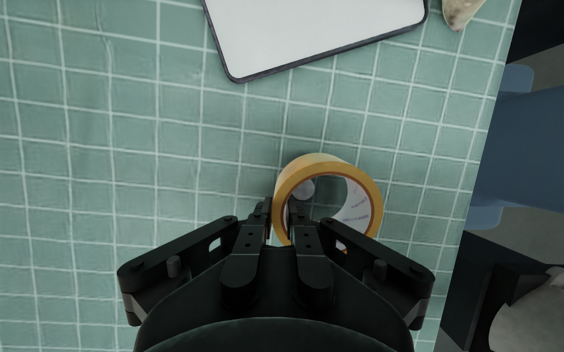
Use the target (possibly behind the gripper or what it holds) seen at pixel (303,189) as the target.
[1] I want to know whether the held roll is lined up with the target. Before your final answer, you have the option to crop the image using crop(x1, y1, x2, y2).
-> crop(250, 140, 390, 280)
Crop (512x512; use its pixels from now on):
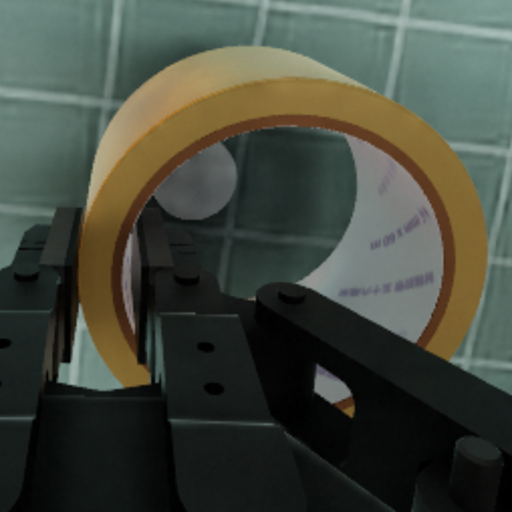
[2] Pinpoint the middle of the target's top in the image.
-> [195, 179]
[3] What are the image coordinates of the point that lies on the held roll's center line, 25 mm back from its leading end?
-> [255, 227]
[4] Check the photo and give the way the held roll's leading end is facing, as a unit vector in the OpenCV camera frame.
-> [0.01, -0.26, 0.96]
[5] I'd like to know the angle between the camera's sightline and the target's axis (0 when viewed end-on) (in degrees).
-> 17 degrees
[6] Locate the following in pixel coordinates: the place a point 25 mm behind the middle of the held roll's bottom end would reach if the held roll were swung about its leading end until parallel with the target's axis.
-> [262, 217]
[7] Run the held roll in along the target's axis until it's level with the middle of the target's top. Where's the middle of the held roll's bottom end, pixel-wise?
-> [234, 189]
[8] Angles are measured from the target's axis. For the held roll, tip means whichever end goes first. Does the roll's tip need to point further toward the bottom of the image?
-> Yes
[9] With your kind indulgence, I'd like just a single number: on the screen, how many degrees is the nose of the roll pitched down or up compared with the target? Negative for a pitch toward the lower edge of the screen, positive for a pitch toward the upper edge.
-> +7°
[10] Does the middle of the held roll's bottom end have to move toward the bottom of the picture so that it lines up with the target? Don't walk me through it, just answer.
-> No
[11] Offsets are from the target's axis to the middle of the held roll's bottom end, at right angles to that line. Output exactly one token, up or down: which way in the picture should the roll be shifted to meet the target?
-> up
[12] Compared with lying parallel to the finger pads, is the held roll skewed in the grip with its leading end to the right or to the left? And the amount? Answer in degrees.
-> Right, 1 degree
